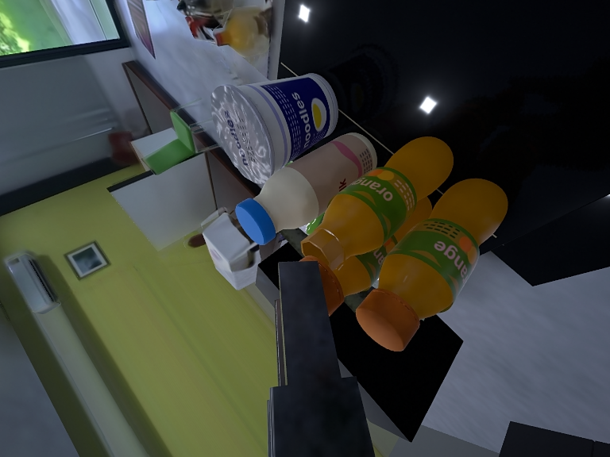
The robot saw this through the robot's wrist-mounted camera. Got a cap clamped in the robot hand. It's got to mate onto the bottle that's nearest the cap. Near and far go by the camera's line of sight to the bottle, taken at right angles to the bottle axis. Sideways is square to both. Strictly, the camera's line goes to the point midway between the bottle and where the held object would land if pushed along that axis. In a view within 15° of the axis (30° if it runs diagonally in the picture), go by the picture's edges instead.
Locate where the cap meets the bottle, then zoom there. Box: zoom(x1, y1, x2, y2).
zoom(280, 200, 410, 330)
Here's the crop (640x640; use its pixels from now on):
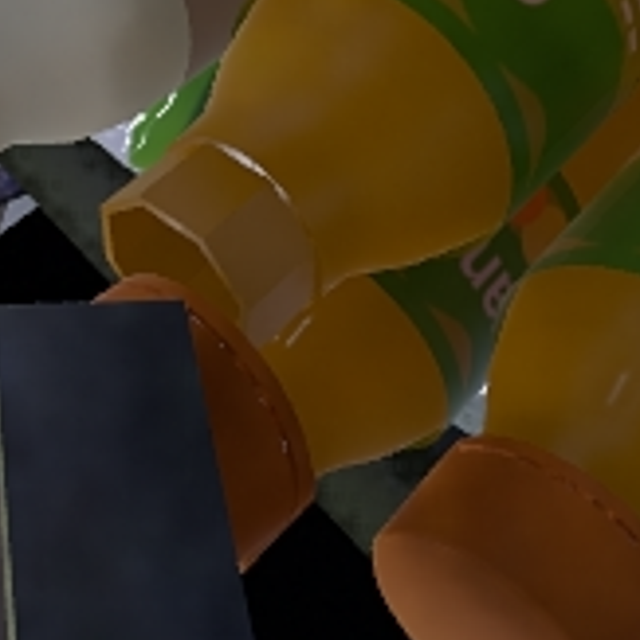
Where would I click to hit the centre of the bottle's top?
[172, 281]
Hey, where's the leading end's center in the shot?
[205, 395]
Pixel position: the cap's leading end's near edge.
[264, 352]
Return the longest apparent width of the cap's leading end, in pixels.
290 px
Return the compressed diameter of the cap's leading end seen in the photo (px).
132 px
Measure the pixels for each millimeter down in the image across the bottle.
7.9
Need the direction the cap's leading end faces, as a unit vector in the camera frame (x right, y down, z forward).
[0.74, -0.43, 0.51]
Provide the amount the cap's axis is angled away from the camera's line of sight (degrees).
63 degrees
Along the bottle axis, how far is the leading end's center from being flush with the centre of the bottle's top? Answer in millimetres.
11 mm
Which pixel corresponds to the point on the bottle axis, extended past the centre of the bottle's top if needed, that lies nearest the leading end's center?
[112, 333]
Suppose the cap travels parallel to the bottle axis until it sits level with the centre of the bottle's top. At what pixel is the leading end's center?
[266, 338]
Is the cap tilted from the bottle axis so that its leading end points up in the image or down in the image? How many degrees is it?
Down, 5 degrees
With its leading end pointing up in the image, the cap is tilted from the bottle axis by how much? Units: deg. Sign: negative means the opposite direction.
-5
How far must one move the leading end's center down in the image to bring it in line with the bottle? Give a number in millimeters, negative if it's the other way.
-13
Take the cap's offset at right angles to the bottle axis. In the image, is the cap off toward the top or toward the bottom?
Bottom
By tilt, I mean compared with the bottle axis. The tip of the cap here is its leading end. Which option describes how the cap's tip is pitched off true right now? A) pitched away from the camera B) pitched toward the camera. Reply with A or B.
A
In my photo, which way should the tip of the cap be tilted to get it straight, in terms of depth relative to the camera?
Toward the camera
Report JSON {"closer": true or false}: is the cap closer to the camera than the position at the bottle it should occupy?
{"closer": true}
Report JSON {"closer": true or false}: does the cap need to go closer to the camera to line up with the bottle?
{"closer": false}
